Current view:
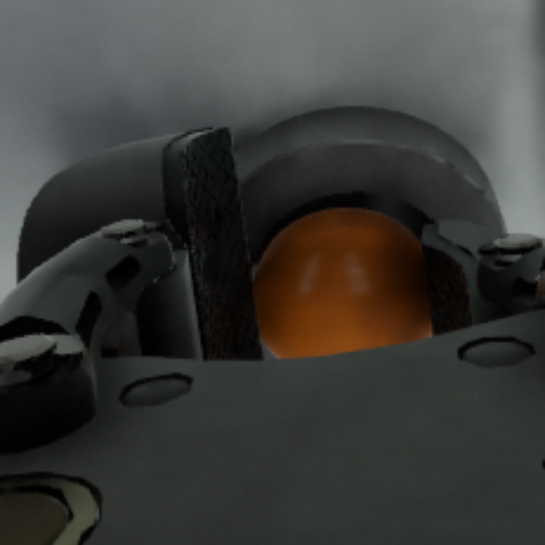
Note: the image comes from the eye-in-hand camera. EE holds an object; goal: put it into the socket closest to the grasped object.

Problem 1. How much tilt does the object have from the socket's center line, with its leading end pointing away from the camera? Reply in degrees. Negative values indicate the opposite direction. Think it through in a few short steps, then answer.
If it were straight, the object would be seen about 40° from end-on
It's seen about 39° from end-on
Its rear end leans 40 - 39 = 1° nearer to the camera, so its leading end points further from the camera
Answer: 1
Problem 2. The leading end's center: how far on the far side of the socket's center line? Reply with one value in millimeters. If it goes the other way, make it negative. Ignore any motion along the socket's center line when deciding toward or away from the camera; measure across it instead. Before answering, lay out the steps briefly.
Leading end at (344, 280), socket at (354, 277)
Gap along the axis ≈ 2.5 mm
Pushed straight in, it lands at (343, 270)
Its miss has a component of 7.6 px nearer to the camera
Scale that way ≈ 4.81 px/mm
Offset = 7.6 / 4.81 = 1.6 mm
Answer: -1.6
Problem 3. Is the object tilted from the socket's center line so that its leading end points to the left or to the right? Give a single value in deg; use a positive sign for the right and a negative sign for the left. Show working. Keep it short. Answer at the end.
Leading end at (344, 280)
10 mm back along its center line: (347, 322)
If it were straight, that would be at (347, 323)
The difference has a component of 0.4 px to the right
At about 6.47 px/mm, that's 0.4 / 6.47 = 0.1 mm
Its rear end leans asin(0.1 / 10) = 1° that way, so its leading end points to the left
Answer: -1
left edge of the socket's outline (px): (253, 284)
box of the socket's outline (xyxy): [252, 192, 454, 354]
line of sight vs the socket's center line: 40°
